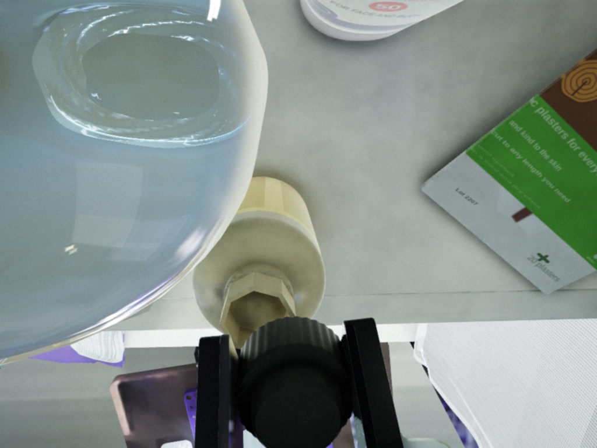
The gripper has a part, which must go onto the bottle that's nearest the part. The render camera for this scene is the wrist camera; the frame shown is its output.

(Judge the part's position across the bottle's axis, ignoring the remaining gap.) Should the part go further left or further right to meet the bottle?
left
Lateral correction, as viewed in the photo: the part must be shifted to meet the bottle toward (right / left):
Left
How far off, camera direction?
1 mm too far from the camera.
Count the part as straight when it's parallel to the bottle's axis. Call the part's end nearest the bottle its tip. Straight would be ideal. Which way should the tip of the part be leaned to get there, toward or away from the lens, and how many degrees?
Toward the lens, 2°
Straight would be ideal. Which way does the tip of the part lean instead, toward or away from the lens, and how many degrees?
Away from the lens, 2°
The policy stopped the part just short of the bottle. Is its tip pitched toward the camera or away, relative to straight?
Its tip is pitched away from the camera.
